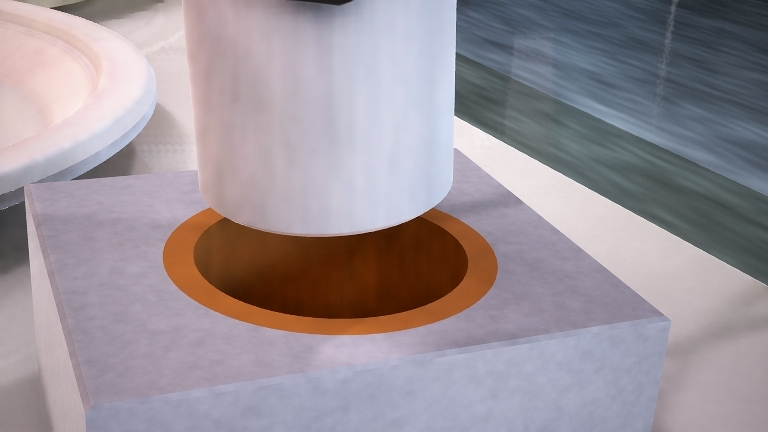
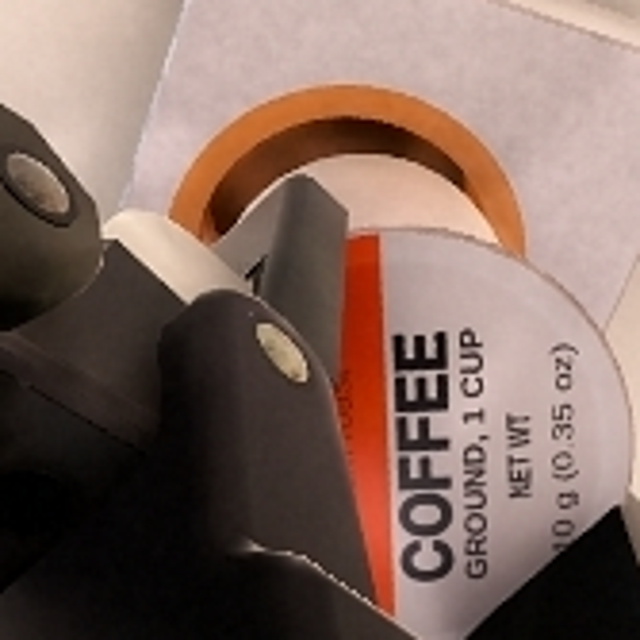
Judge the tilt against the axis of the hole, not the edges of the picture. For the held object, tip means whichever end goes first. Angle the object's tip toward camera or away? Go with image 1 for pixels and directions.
toward
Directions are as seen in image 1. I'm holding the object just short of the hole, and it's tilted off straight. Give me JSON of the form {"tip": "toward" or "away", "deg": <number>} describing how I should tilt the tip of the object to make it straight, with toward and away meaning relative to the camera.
{"tip": "toward", "deg": 2}
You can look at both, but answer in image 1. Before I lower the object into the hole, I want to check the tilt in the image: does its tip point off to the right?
Yes
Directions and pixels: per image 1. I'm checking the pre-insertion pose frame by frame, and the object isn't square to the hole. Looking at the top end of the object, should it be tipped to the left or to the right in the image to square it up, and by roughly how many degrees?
To the right, about 4°
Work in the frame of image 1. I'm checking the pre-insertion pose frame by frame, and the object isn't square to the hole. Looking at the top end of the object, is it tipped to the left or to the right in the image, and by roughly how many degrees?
To the left, about 4°
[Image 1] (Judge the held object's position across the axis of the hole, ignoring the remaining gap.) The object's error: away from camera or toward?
Away from the camera.
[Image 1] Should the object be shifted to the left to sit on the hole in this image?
No
